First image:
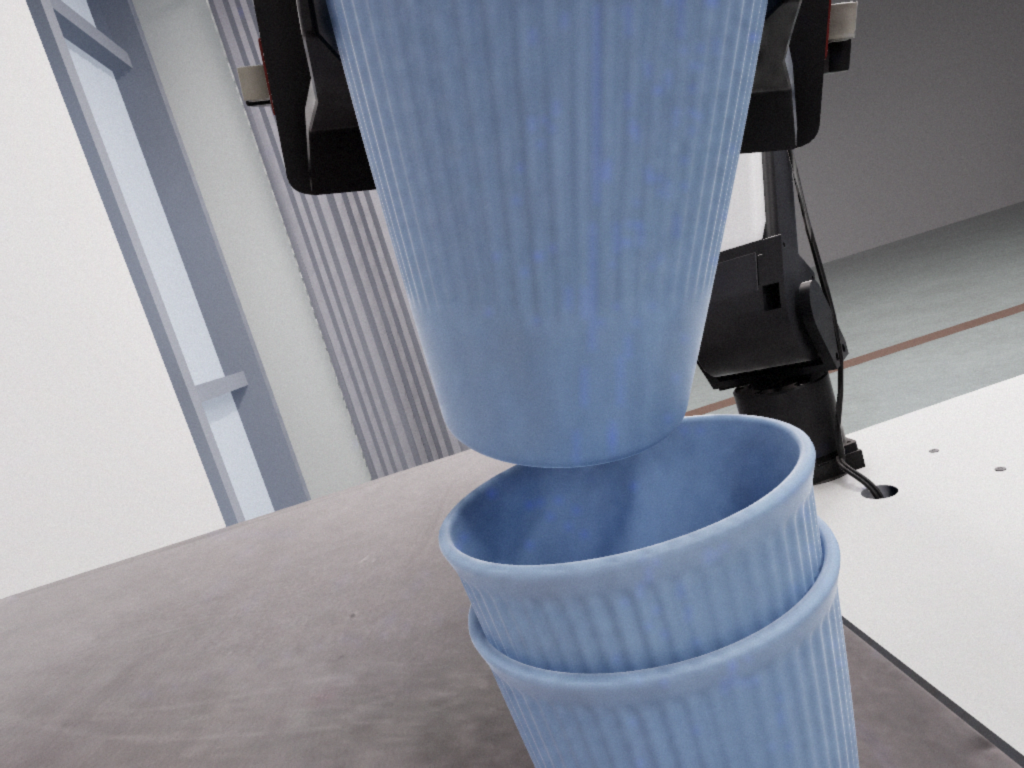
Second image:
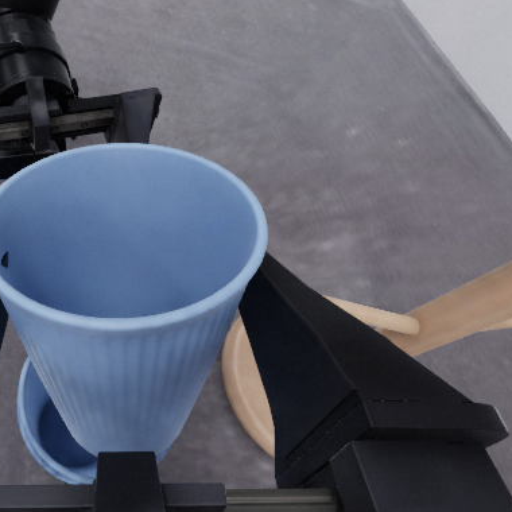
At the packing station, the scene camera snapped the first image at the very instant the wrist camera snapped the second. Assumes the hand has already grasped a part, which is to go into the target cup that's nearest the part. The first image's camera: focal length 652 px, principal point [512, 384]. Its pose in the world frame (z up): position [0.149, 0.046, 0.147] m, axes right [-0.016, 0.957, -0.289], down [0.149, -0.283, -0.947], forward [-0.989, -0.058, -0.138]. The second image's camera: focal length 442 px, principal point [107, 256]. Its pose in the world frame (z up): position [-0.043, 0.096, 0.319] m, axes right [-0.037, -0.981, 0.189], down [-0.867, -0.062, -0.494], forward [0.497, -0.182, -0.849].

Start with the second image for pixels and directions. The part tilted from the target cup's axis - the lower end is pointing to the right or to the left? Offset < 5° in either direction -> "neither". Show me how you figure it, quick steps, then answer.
Lower end at [124, 401]
50 mm back along its center line: [122, 333]
If it were straight, that would be at [155, 371]
The difference has a component of 29.3 px to the left
At about 2.65 px/mm, that's 29.3 / 2.65 = 11.1 mm
Its upper end leans asin(11.1 / 50) = 13° that way, so its lower end points to the right
=> Right
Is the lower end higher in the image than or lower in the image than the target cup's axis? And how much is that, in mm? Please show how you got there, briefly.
Lower end at [124, 401], target cup at [103, 391]
Gap along the axis ≈ 17.6 mm
Pushed straight in, it lands at [116, 408]
Its miss has a component of 17.2 px toward the bottom of the picture
Scale that way ≈ 2.1 px/mm
Offset = 17.2 / 2.1 = 8.2 mm
=> 8.2 mm lower
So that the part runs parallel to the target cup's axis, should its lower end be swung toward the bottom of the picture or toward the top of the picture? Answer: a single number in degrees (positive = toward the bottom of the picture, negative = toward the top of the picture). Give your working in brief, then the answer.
Lower end at [124, 401]
50 mm back along its center line: [122, 333]
If it were straight, that would be at [155, 371]
The difference has a component of 38.5 px toward the top of the picture
At about 2.65 px/mm, that's 38.5 / 2.65 = 14.5 mm
Its upper end leans asin(14.5 / 50) = 17° that way, so its lower end points toward the bottom of the picture
=> -17
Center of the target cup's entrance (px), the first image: [614, 477]
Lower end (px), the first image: [563, 403]
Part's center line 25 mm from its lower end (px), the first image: [558, 301]
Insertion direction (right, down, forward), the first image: [0.29, 0.95, 0.14]
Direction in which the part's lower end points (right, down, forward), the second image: [0.04, 0.73, 0.68]
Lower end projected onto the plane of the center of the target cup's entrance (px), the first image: [583, 473]
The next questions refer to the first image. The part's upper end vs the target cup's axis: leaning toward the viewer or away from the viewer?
Toward
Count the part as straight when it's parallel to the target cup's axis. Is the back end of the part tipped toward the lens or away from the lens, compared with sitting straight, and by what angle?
Toward the lens, 17°
